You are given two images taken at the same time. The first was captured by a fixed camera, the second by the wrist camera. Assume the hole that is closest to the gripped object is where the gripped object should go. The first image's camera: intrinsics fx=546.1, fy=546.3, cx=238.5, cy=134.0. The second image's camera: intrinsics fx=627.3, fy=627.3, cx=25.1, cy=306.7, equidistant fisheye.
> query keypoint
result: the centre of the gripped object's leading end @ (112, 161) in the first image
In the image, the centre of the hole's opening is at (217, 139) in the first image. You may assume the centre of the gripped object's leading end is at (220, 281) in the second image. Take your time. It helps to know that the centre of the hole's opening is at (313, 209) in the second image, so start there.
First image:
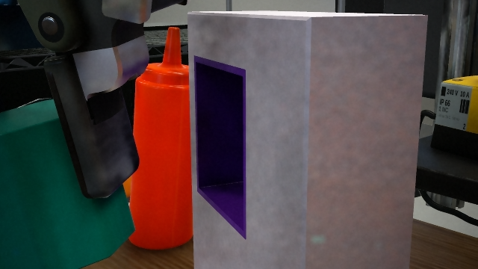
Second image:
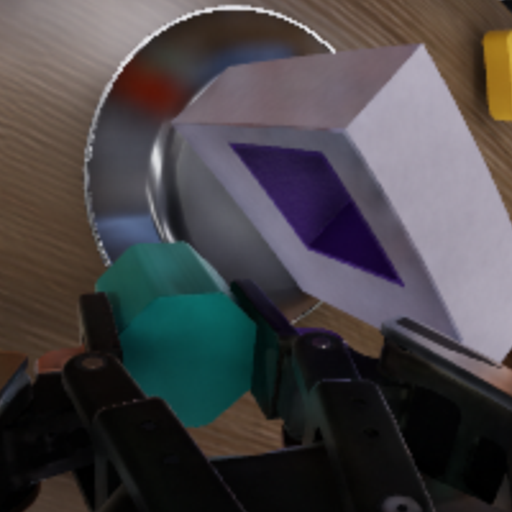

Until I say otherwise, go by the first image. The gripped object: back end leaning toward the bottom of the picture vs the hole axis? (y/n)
Yes

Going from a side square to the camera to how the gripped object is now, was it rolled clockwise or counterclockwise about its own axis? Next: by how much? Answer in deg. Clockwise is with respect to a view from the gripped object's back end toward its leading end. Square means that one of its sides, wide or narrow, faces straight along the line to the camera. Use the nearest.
Clockwise, 16°

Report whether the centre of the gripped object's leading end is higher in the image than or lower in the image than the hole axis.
Lower

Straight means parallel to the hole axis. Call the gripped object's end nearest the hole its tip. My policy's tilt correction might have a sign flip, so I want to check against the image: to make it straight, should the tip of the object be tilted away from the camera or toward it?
The tip should be tilted toward the camera.

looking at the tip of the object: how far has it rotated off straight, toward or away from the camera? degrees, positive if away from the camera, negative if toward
+2°

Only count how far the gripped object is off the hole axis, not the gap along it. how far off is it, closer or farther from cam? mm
farther, 4 mm

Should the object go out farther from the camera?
No
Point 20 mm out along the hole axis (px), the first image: (154, 146)
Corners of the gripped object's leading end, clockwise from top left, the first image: (87, 93), (101, 99), (137, 232), (121, 214)
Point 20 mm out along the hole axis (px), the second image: (265, 260)
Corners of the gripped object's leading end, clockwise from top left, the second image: (182, 237), (221, 276), (265, 334), (219, 288)
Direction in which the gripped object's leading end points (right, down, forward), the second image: [0.66, -0.69, -0.30]
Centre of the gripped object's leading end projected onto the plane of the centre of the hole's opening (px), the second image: (300, 199)
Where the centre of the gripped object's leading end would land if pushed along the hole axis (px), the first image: (214, 150)
